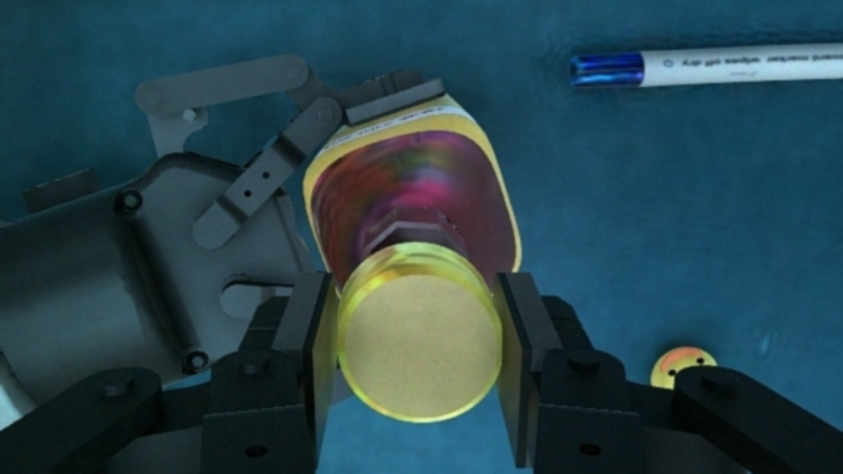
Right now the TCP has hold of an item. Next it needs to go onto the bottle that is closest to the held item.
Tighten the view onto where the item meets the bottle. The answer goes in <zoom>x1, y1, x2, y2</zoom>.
<zoom>260, 180, 530, 450</zoom>
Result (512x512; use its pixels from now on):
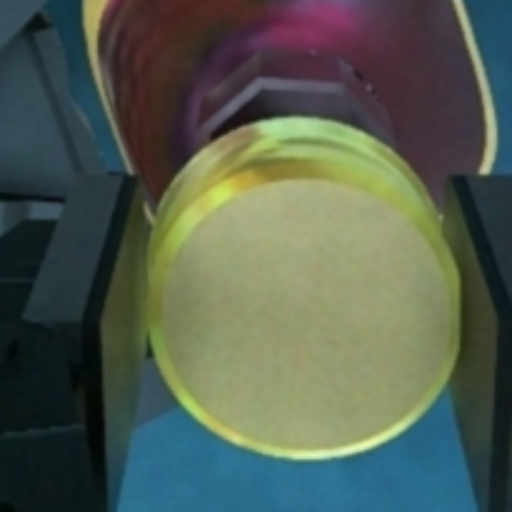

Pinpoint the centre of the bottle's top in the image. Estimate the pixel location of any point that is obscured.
(293, 178)

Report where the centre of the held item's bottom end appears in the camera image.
(296, 259)

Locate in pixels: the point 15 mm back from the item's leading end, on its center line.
(299, 295)

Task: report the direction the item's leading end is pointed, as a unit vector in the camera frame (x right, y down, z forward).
[-0.03, -0.15, 0.99]

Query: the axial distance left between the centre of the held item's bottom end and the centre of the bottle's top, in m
0.0248 m

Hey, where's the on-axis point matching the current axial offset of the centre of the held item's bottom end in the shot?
(295, 239)

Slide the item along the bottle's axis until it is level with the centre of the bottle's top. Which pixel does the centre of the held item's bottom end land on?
(293, 196)

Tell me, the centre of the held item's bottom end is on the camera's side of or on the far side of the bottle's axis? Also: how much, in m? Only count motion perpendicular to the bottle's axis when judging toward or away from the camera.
far side, 0.0024 m

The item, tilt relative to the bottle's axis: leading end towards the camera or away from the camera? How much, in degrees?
away, 5°
